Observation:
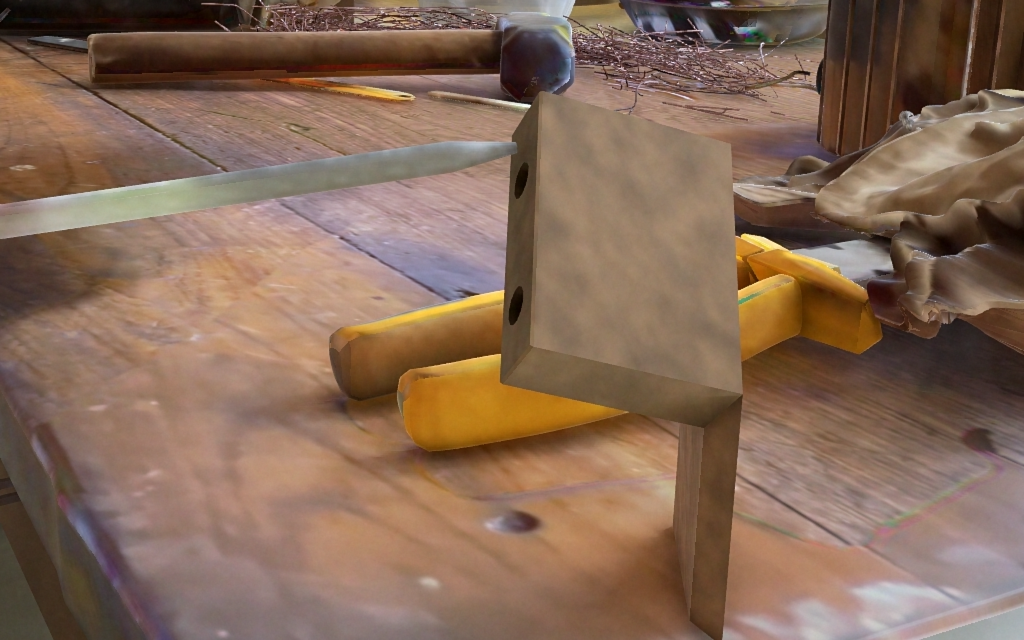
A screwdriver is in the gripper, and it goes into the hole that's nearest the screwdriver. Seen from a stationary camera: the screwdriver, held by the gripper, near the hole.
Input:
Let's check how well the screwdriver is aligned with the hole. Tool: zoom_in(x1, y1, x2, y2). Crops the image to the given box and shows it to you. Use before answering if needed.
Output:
zoom_in(410, 70, 590, 250)
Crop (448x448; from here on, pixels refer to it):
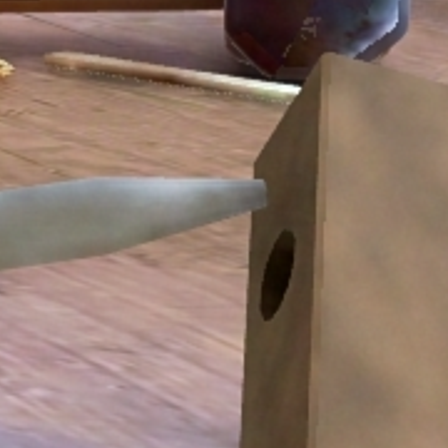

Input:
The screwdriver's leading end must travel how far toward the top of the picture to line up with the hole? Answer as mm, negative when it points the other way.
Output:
-5.3

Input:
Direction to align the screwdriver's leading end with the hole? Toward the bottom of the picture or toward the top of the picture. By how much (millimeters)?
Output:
down, 5.3 mm

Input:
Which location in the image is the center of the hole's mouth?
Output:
(277, 274)

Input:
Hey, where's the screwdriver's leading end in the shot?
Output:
(264, 193)

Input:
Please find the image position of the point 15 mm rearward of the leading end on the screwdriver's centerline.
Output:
(55, 221)

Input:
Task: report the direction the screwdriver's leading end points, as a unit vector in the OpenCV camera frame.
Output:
[0.96, -0.16, 0.22]

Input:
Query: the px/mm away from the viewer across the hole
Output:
3.9

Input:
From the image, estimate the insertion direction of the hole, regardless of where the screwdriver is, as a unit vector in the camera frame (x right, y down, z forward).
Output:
[0.93, 0.22, 0.29]

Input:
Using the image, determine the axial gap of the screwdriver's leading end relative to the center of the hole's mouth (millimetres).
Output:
2.5 mm

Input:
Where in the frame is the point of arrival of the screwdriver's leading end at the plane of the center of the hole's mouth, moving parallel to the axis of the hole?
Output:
(297, 202)

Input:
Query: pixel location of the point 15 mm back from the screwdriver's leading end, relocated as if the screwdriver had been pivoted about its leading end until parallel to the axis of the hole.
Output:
(61, 139)
